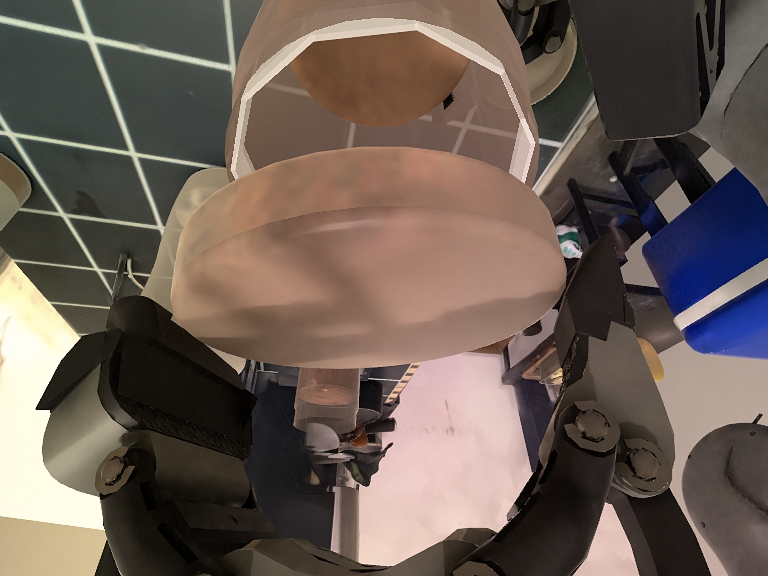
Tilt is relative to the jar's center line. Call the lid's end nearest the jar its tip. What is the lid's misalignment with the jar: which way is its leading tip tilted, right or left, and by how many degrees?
Left, 4 degrees
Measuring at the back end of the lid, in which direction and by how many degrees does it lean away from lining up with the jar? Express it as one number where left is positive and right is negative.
-4°
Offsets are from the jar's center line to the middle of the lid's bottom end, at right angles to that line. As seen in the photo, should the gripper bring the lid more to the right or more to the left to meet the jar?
It should bring it more to the right.
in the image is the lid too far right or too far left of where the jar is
too far left
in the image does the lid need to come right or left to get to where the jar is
right
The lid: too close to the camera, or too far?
Too far
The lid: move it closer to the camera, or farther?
Closer
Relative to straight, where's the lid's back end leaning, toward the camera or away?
It's leaning away from the camera.
